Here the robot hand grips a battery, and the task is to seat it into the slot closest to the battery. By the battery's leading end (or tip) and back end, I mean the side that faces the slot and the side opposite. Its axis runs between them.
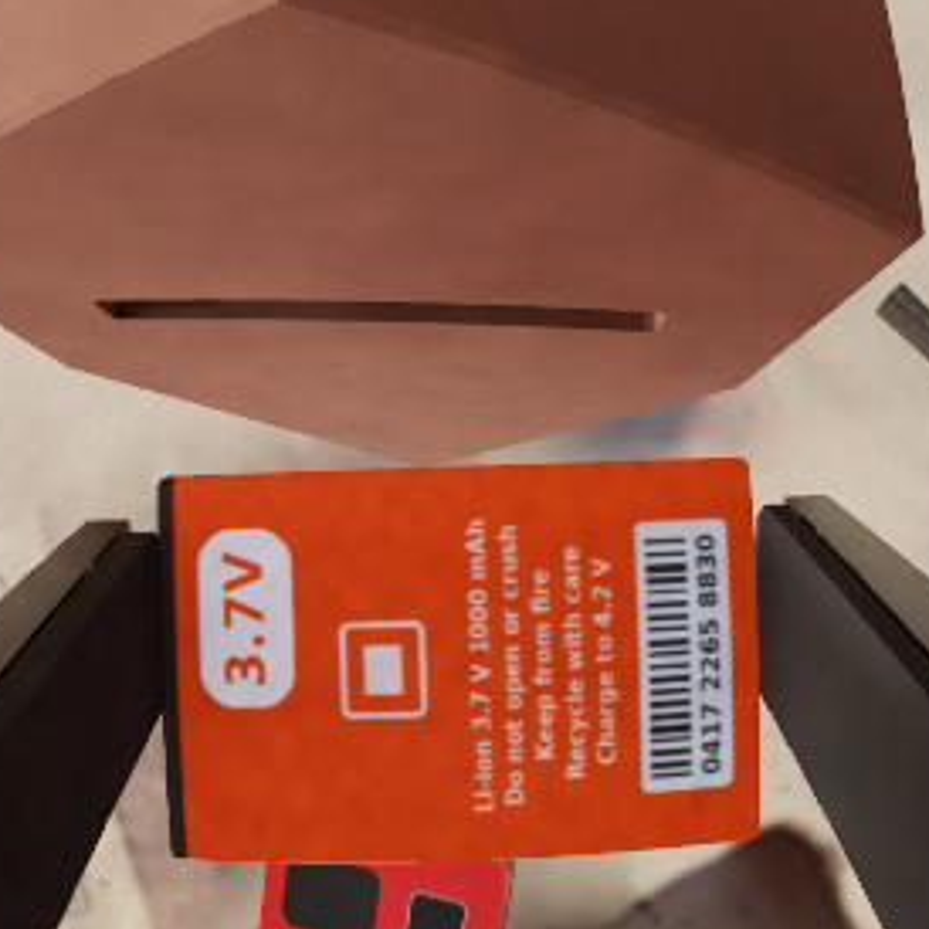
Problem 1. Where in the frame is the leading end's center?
(453, 468)

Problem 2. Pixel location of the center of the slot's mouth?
(373, 311)

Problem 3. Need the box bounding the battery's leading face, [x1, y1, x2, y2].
[153, 454, 752, 481]

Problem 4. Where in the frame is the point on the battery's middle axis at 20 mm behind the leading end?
(461, 700)

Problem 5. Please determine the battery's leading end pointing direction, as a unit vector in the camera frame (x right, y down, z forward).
[-0.03, -0.99, 0.12]

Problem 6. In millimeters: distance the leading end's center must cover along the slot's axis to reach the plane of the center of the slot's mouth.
14 mm

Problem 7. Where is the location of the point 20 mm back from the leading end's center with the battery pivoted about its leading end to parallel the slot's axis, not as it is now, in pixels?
(444, 700)

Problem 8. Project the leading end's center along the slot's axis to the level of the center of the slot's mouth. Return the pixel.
(459, 311)

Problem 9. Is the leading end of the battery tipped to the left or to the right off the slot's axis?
Left

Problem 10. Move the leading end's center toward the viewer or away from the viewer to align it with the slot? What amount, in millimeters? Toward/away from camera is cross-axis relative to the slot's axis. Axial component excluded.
1 mm away

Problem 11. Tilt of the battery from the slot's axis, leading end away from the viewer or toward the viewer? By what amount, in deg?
1° toward

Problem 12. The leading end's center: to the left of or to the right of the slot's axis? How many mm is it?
8 mm right

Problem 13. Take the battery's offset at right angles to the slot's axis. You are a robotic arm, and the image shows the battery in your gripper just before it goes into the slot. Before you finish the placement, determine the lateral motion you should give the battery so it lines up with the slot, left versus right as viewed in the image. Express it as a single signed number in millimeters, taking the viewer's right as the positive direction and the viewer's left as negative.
-8 mm
